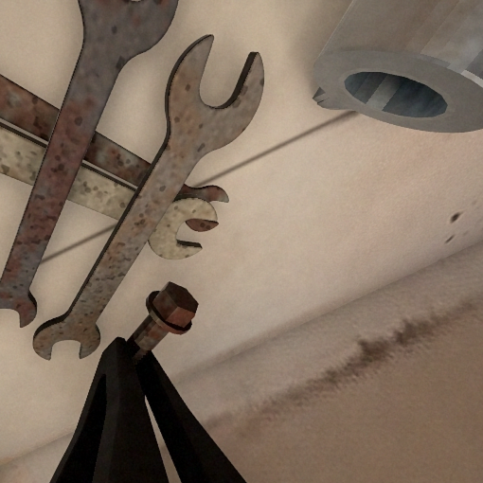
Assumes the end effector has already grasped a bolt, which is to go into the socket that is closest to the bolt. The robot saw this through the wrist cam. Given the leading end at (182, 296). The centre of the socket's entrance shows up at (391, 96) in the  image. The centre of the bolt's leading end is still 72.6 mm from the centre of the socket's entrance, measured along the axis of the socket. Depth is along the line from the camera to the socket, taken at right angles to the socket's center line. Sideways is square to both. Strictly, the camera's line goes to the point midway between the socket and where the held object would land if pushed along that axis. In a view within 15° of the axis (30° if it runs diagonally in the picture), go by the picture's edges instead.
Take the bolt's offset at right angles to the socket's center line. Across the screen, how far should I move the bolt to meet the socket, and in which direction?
15.4 mm to the right
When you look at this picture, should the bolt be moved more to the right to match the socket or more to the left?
right
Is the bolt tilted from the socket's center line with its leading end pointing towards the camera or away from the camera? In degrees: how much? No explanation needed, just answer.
0 degrees
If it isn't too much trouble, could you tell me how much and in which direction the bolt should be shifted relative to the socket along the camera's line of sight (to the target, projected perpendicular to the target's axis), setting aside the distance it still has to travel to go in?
9.9 mm away from the camera
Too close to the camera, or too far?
Too close.
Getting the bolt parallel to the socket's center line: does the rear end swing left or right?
Right
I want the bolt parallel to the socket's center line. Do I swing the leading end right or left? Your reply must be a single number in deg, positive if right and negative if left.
-8
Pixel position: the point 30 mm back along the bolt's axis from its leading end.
(137, 347)
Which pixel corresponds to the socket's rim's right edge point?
(442, 114)
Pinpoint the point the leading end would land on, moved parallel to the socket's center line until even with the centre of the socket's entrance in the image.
(336, 57)
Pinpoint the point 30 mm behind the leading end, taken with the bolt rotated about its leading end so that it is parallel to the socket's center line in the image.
(145, 354)
